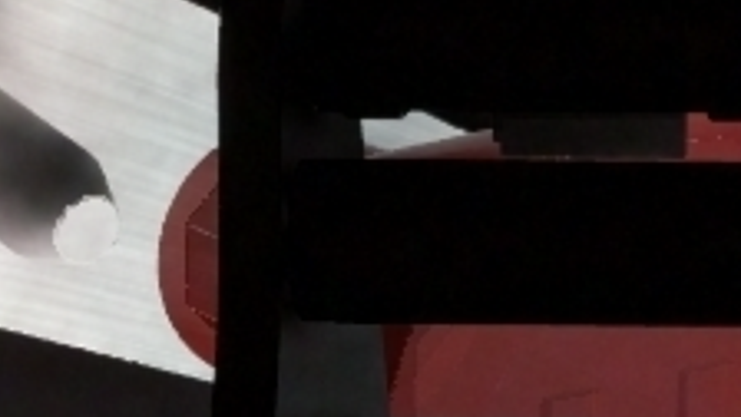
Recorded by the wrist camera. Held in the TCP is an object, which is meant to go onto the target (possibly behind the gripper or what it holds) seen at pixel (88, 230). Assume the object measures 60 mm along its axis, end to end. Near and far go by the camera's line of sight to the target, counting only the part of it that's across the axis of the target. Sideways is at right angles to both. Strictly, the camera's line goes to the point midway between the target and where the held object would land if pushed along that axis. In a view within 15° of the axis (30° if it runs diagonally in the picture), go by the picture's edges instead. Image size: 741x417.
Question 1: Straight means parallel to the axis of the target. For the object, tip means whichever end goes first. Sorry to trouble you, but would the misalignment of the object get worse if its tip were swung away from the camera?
Yes
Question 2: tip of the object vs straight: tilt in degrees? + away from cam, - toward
+13°
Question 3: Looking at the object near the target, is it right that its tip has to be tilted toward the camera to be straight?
Yes
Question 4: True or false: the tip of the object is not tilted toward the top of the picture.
True
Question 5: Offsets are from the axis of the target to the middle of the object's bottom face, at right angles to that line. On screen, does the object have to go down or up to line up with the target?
Down
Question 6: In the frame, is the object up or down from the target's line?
It's up from the line in the frame.
